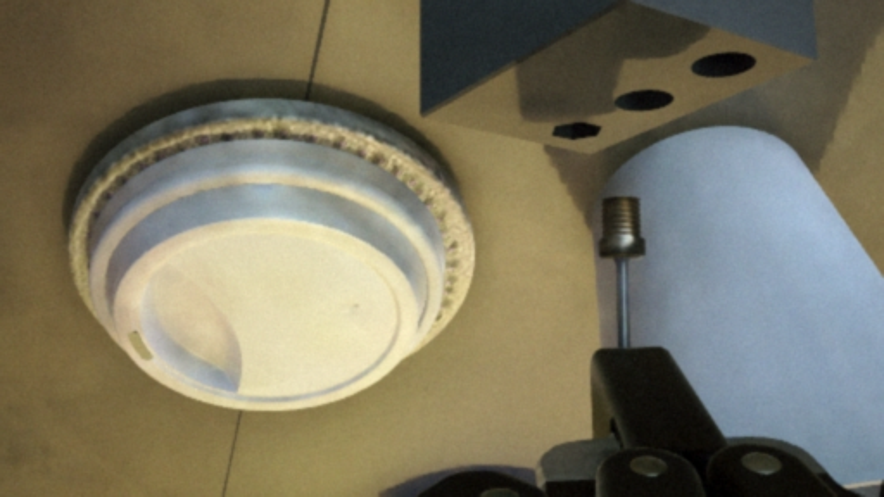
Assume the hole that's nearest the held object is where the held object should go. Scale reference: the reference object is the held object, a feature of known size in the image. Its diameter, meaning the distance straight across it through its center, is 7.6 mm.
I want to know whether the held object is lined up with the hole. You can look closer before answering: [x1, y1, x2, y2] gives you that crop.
[490, 50, 840, 400]
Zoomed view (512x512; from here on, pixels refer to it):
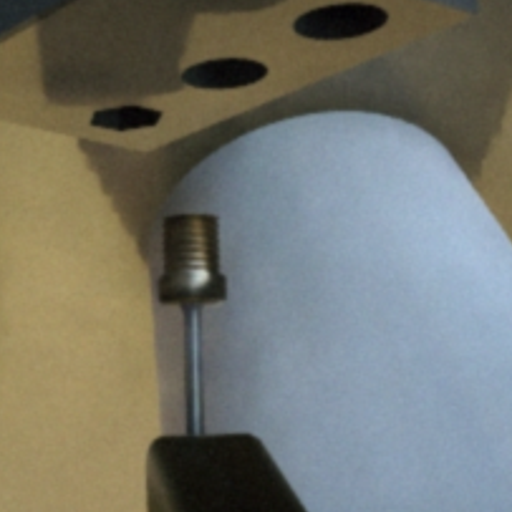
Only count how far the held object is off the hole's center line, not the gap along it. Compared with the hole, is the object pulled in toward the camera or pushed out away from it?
Pushed out
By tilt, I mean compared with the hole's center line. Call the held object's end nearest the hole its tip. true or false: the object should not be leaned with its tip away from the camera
false
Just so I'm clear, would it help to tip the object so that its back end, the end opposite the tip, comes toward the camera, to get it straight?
Yes
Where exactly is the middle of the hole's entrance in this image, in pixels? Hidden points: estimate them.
(224, 74)
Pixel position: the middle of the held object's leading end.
(190, 219)
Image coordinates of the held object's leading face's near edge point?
(189, 214)
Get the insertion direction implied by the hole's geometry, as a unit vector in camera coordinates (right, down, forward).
[0.00, -0.97, 0.23]
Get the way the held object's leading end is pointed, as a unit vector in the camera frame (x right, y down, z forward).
[0.00, -0.99, 0.13]
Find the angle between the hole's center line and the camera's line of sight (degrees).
69°
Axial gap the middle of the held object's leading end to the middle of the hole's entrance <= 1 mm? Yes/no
No
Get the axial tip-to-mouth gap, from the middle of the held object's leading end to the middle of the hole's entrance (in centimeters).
1.6 cm
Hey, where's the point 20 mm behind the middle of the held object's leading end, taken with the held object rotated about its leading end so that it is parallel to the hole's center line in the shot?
(198, 395)
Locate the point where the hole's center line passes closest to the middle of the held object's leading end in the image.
(231, 211)
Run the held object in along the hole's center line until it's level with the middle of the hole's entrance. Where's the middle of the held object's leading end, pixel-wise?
(184, 84)
